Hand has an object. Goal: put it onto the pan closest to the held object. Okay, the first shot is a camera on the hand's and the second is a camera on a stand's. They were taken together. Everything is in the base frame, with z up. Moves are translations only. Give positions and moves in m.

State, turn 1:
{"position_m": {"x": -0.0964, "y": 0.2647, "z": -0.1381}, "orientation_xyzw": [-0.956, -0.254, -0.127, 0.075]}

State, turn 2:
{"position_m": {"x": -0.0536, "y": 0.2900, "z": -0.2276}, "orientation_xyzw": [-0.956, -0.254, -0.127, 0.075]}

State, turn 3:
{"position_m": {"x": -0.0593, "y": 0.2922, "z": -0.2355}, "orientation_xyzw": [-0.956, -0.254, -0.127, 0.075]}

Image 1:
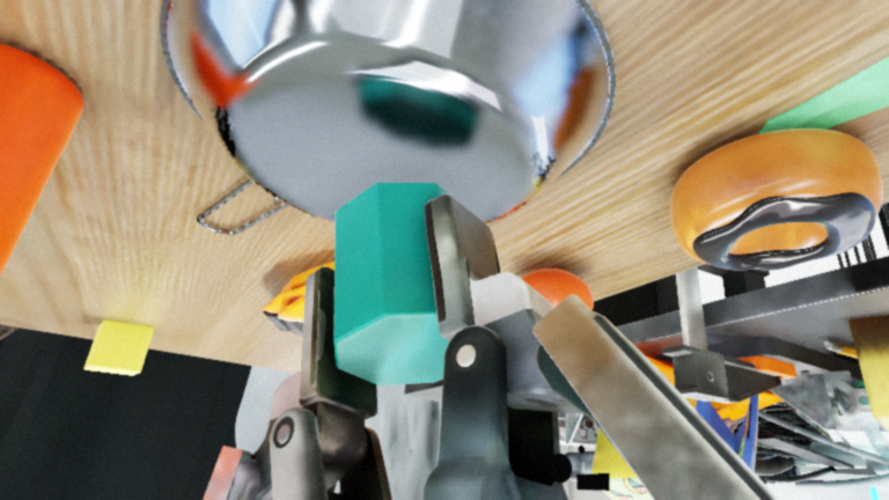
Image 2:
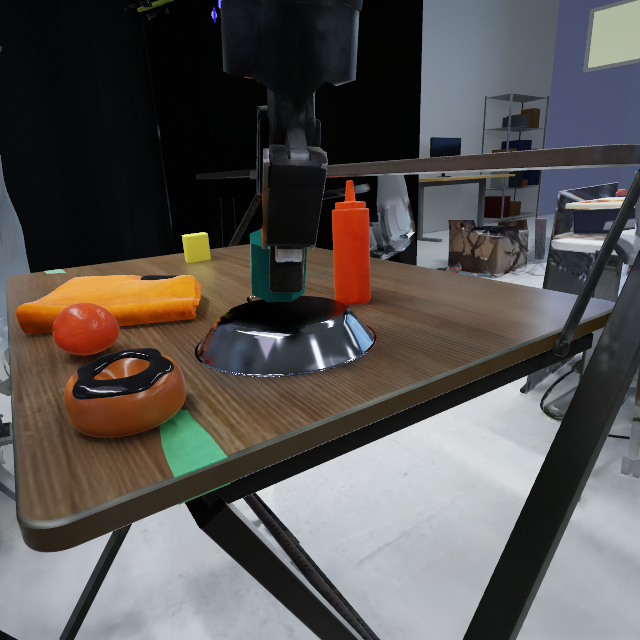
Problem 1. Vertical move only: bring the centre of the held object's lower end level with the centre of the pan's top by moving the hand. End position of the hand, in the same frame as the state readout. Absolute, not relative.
{"x": -0.0593, "y": 0.2922, "z": -0.2533}
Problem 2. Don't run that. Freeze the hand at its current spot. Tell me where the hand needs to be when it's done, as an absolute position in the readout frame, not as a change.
{"x": -0.0593, "y": 0.2922, "z": -0.2355}
